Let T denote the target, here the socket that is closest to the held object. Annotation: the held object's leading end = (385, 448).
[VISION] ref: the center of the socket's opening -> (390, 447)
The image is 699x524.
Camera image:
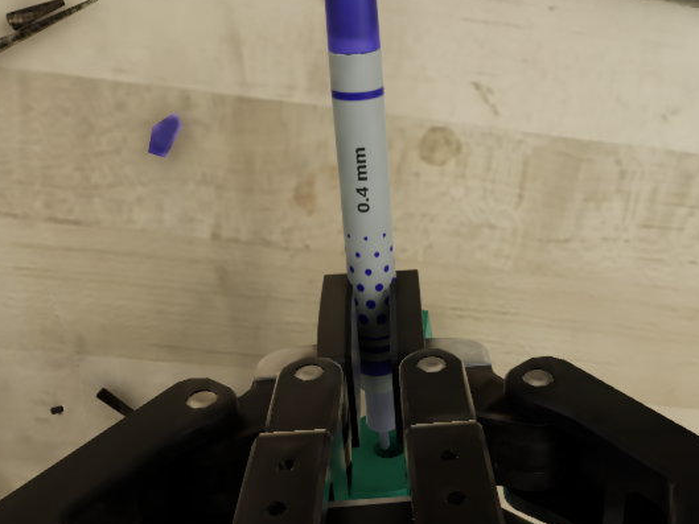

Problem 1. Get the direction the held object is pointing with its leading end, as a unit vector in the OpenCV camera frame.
[0.03, 0.88, 0.47]

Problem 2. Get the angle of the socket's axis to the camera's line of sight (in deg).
54 degrees

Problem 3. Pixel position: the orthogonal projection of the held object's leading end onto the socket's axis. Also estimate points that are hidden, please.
(390, 447)

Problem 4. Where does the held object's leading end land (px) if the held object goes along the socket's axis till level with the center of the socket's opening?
(385, 448)

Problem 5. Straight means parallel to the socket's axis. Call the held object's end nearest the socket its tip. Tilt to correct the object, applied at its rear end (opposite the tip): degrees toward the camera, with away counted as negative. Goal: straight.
-3°

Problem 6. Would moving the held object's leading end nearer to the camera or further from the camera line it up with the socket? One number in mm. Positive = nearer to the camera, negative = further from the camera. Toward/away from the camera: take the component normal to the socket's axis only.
0

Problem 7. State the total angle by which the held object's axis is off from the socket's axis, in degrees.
7 degrees
